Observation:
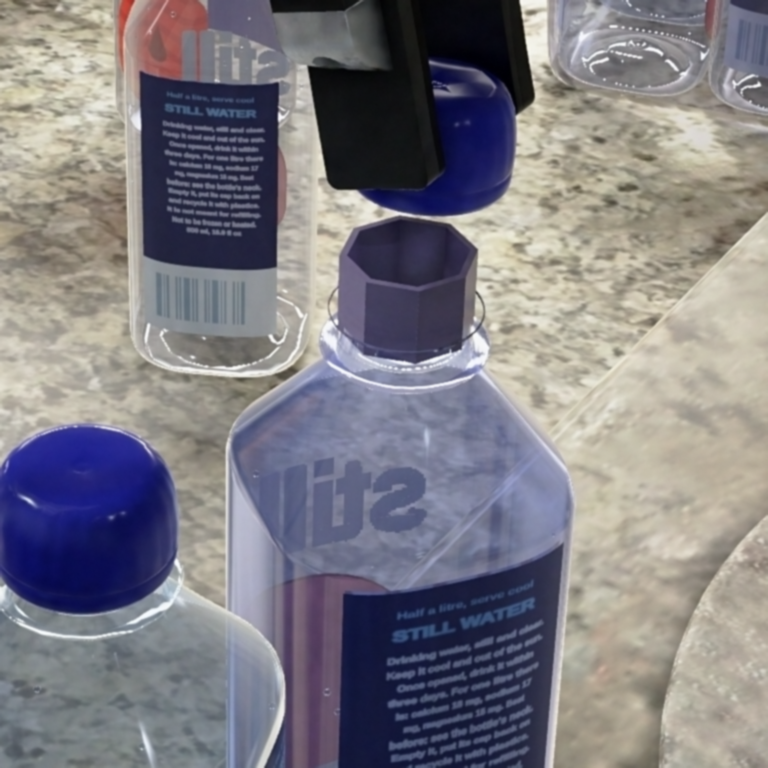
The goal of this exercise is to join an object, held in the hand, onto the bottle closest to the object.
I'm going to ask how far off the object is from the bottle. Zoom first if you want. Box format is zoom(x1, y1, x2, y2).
zoom(250, 20, 560, 330)
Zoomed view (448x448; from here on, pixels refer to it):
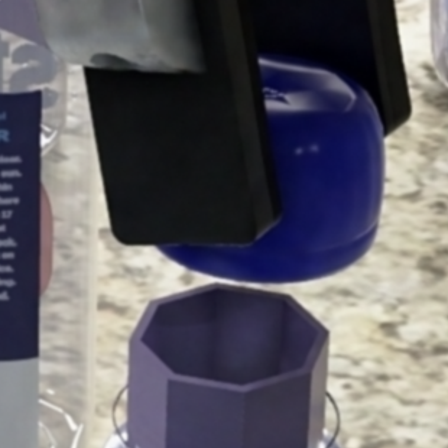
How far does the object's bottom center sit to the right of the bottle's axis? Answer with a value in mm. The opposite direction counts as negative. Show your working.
Bottom at (257, 234), bottle at (229, 336)
Gap along the axis ≈ 11.8 mm
Pushed straight on, it lands at (254, 309)
Its miss has a component of 23.2 px right
Scale that way ≈ 7.56 px/mm
Offset = 23.2 / 7.56 = 3.1 mm
Answer: 3.1
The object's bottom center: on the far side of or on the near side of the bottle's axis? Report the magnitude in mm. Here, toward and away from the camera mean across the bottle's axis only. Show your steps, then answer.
Bottom at (257, 234), bottle at (229, 336)
Gap along the axis ≈ 11.8 mm
Pushed straight on, it lands at (254, 309)
Its miss has a component of 27.1 px to the far side
Scale that way ≈ 4.08 px/mm
Offset = 27.1 / 4.08 = 6.6 mm
Answer: Far side, 6.6 mm
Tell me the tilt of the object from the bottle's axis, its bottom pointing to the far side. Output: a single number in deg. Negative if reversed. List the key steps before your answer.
If it were straight, the object would be seen about 59° from end-on
It's seen about 64° from end-on
Its upper end leans 64 - 59 = 5° to the far side, so its bottom points to the near side
Answer: -5
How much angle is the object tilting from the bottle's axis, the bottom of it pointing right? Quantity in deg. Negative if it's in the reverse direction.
-1
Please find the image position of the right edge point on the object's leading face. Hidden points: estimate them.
(375, 242)
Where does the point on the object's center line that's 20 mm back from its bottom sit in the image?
(267, 94)
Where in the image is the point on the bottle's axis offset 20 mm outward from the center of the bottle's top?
(235, 205)
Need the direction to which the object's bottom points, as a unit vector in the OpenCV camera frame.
[-0.06, 0.87, 0.50]
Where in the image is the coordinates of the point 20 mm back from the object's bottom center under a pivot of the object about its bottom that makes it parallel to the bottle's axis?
(263, 101)
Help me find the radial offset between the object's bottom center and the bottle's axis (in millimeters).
7.3 mm
